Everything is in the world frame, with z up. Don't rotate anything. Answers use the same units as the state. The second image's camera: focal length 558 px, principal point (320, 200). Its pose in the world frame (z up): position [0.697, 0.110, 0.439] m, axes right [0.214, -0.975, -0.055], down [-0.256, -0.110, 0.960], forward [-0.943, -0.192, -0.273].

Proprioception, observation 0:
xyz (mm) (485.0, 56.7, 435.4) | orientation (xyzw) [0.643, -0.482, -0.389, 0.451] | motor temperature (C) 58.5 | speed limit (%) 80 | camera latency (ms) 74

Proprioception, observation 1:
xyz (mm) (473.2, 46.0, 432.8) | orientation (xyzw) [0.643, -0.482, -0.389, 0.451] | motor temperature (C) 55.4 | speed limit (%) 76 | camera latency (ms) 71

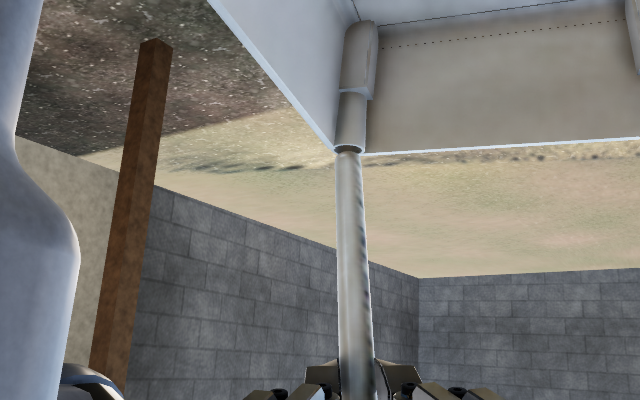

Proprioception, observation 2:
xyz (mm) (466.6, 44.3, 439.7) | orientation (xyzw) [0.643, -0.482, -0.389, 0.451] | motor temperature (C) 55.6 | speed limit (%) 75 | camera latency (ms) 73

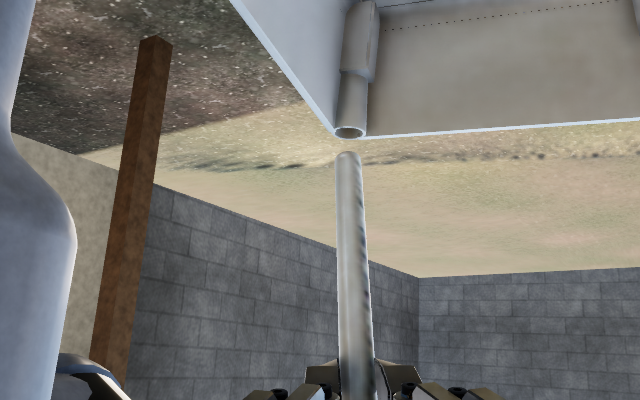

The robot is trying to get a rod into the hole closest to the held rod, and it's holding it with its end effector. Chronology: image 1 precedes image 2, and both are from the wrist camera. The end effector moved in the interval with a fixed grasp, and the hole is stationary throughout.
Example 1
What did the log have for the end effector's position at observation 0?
(485.0, 56.7, 435.4)
